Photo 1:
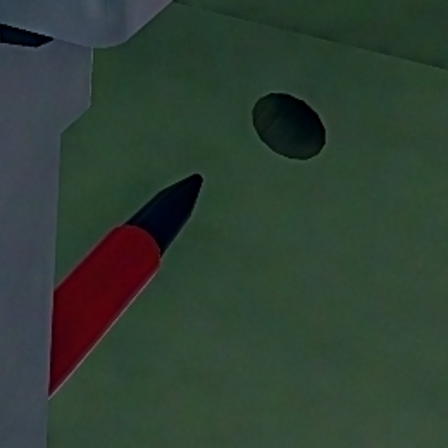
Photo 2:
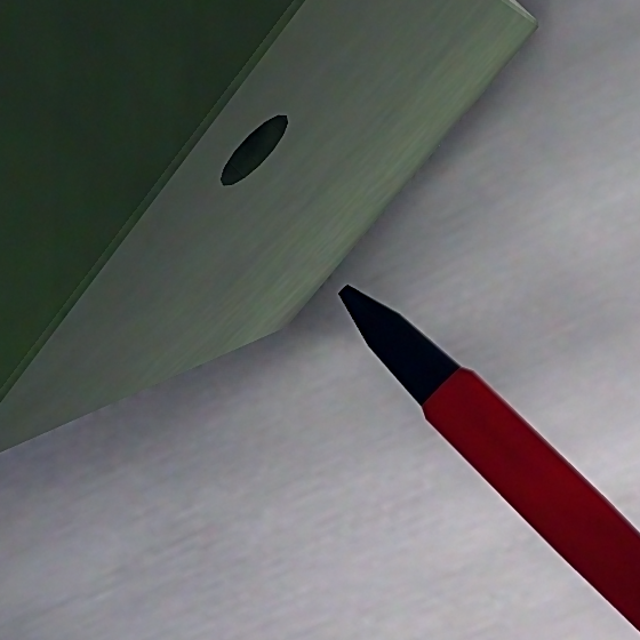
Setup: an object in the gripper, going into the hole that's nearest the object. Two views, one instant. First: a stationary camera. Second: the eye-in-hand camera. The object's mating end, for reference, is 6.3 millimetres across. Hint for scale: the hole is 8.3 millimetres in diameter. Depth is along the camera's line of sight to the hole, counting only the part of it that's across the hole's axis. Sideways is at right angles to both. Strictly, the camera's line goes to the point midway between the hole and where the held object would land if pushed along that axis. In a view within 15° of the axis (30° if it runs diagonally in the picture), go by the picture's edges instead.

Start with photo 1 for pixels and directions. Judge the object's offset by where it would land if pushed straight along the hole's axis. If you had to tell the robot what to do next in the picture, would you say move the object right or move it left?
I'd say move it right.

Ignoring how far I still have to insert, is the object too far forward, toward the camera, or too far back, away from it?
It's too far forward.

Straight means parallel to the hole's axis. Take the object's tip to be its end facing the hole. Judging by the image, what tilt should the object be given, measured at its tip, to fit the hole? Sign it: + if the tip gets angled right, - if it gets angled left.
-2°

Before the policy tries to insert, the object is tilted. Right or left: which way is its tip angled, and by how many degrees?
Right, 2 degrees

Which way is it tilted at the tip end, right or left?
right
